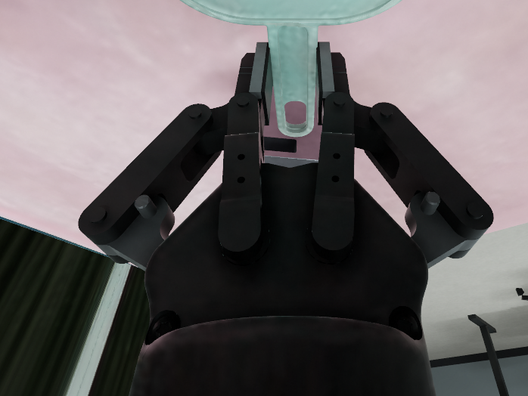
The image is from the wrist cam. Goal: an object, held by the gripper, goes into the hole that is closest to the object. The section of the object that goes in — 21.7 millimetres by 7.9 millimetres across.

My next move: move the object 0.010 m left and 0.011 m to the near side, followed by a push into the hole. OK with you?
No. That move goes the wrong way. Tilt the object's back end 9° right, pivoting on its leading end. Move the object 0.010 m left and 0.011 m to the far side. Then slide it straight in.
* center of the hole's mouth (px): (278, 144)
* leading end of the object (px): (296, 132)
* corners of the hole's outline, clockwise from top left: (260, 136), (296, 139), (296, 152), (258, 149)
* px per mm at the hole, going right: 1.5
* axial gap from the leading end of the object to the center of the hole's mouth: 0.027 m
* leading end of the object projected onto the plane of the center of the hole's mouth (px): (290, 159)
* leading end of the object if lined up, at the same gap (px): (282, 117)
